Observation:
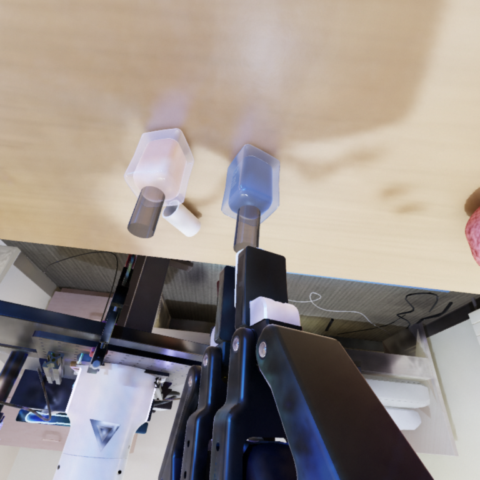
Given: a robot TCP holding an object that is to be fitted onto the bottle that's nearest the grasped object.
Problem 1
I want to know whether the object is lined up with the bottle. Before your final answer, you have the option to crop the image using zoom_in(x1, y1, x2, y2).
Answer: zoom_in(200, 210, 300, 310)
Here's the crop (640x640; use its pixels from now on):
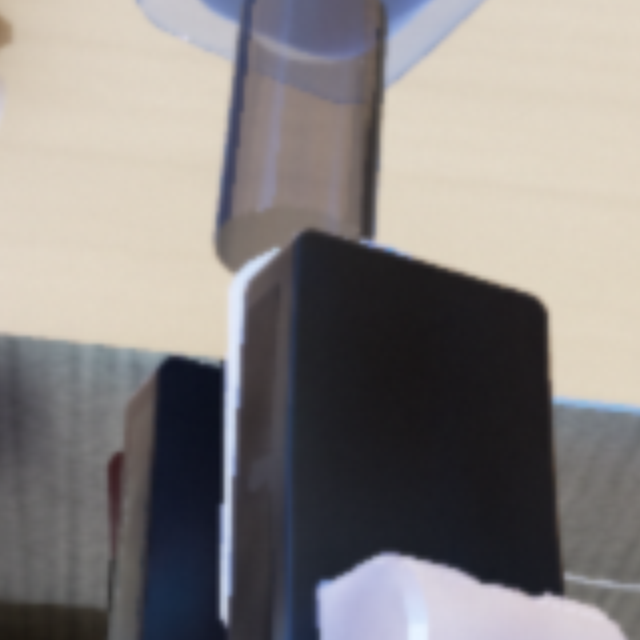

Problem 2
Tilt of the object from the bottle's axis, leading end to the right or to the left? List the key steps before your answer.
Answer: Leading end at (336, 296)
10 mm back along its center line: (335, 407)
If it were straight, that would be at (328, 406)
The difference has a component of 7.8 px to the right
At about 12.95 px/mm, that's 7.8 / 12.95 = 0.6 mm
Its tail end leans asin(0.6 / 10) = 3° that way, so its leading end points to the left
Answer: left

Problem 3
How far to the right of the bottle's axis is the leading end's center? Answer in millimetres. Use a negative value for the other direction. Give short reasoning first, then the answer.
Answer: Leading end at (336, 296), bottle at (293, 252)
Gap along the axis ≈ 3.8 mm
Pushed straight on, it lands at (338, 256)
Its miss has a component of 45.7 px to the right
Scale that way ≈ 12.27 px/mm
Offset = 45.7 / 12.27 = 3.7 mm
Answer: 3.7

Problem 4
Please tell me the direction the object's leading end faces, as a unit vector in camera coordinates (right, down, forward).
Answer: [0.03, -0.82, 0.57]
